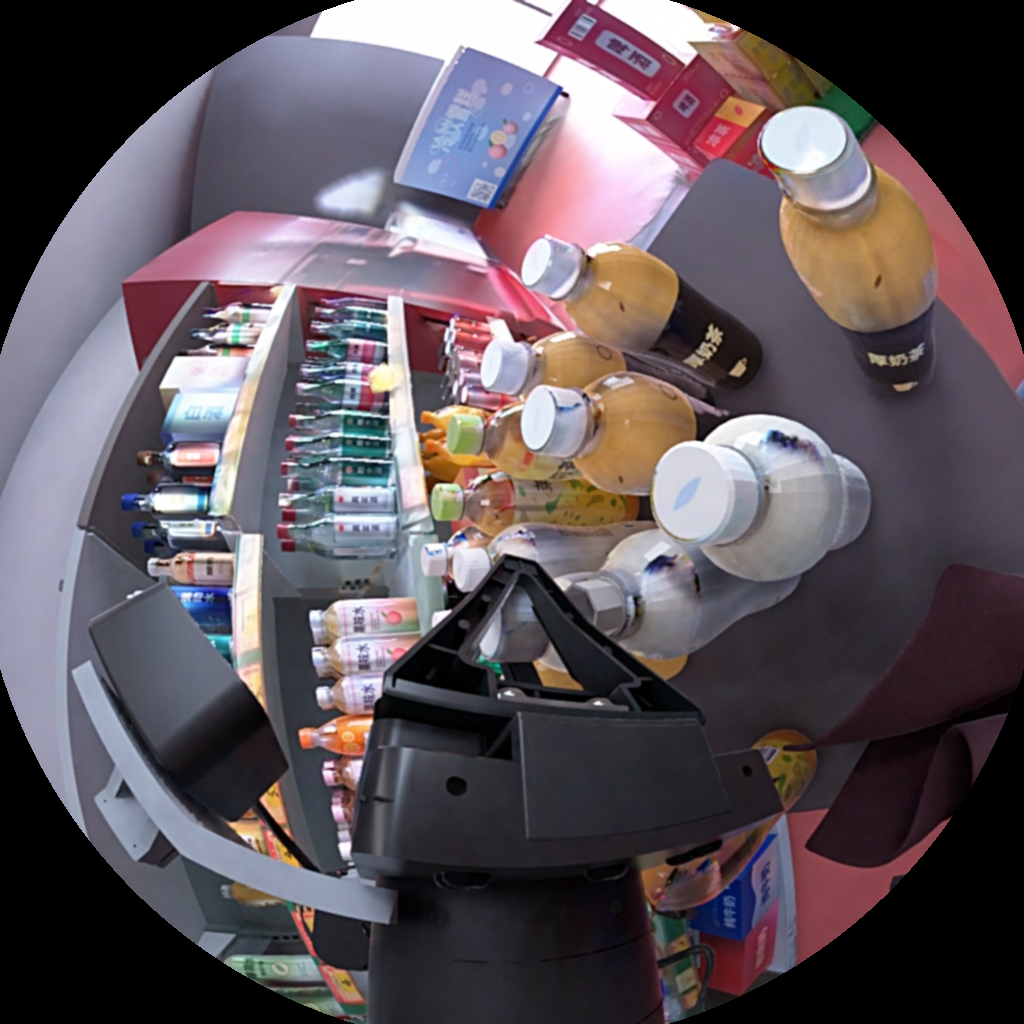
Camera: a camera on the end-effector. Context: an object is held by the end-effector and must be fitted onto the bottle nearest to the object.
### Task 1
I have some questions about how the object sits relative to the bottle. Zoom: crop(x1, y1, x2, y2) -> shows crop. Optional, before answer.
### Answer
crop(480, 550, 660, 730)
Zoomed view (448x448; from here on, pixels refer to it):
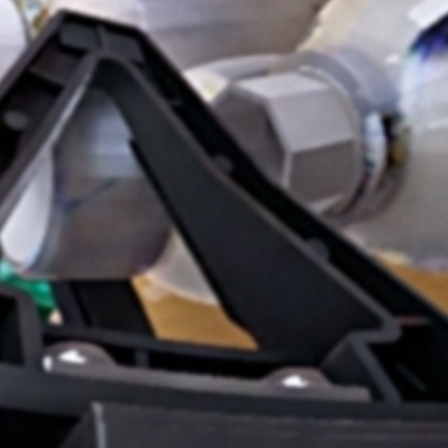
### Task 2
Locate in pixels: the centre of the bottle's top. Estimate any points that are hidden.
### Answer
[240, 156]
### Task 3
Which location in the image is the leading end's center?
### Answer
[135, 174]
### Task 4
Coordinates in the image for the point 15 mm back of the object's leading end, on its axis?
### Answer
[40, 173]
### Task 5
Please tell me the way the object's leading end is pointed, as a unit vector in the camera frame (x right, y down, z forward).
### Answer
[0.93, 0.12, 0.36]
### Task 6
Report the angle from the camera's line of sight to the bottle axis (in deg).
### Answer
51 degrees
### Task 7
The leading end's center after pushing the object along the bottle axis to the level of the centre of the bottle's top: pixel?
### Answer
[255, 152]
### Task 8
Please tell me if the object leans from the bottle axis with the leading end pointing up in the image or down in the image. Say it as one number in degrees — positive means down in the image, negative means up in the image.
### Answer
9
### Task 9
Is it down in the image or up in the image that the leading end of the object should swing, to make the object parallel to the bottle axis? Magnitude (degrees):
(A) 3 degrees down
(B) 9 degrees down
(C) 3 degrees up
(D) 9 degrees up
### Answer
D
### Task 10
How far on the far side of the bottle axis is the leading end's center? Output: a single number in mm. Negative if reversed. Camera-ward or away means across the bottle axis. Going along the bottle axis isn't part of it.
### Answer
-3.9
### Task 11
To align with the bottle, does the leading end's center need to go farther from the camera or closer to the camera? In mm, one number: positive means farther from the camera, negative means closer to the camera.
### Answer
3.9
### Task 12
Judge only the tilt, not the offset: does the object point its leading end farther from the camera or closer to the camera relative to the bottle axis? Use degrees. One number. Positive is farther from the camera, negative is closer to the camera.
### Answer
-6
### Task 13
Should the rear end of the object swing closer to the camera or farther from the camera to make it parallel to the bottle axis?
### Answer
Closer
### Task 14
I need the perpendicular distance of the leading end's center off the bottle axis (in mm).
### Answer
3.9 mm
